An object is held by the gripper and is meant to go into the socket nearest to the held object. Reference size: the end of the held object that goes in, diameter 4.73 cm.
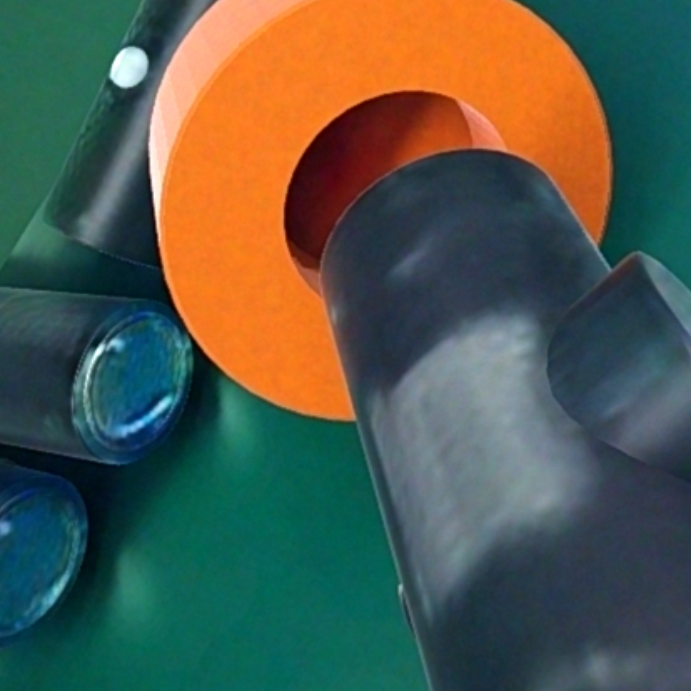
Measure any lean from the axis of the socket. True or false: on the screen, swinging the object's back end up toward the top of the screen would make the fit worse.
False
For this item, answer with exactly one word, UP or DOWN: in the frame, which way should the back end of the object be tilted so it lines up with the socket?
UP
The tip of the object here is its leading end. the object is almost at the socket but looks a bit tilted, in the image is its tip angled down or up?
its tip is angled up.
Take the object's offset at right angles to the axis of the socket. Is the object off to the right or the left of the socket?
It's off to the left.
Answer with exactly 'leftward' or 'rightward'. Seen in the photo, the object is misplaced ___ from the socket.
leftward
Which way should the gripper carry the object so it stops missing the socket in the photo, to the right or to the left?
It should carry it to the right.
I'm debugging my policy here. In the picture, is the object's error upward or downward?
Upward
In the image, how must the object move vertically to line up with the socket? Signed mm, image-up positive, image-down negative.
-5 mm
